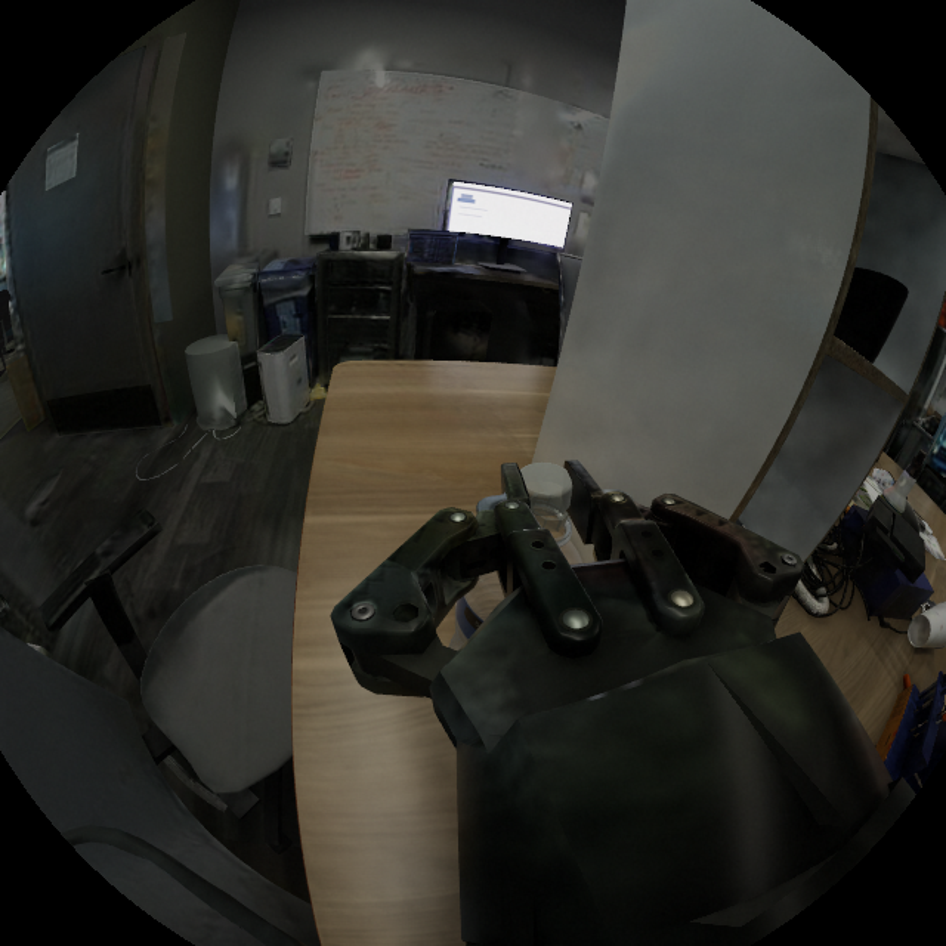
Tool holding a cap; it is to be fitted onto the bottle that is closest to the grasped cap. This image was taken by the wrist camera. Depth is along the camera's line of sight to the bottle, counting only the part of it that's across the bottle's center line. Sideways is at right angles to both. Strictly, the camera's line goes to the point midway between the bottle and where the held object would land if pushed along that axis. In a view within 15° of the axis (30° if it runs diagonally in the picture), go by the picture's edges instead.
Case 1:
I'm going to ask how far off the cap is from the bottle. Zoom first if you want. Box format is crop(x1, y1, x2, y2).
crop(470, 400, 620, 550)
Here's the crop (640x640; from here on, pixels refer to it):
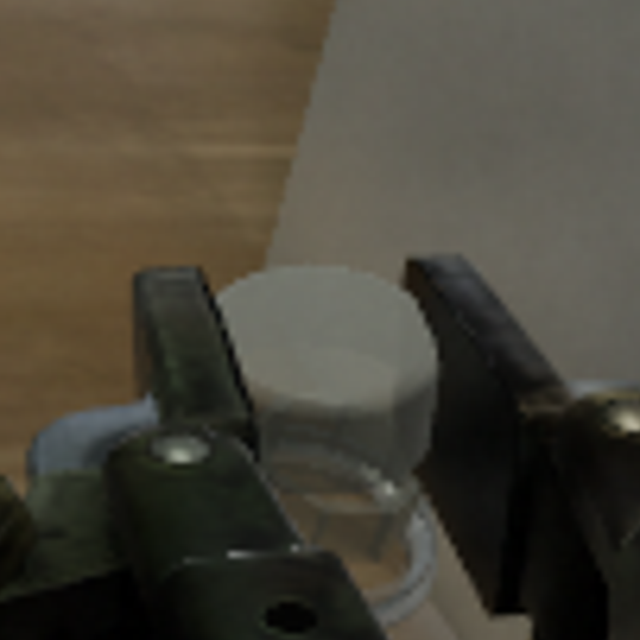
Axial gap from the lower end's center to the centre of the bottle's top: 4.0 mm
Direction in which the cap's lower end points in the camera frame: [0.04, 0.82, 0.57]
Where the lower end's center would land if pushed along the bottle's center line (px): (303, 444)
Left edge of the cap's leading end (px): (196, 394)
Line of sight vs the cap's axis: 52°
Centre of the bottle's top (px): (339, 449)
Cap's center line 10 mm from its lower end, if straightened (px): (337, 341)
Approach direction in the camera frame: [-0.14, 0.79, 0.60]
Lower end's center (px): (312, 416)

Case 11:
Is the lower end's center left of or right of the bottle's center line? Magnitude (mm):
3.8 mm left
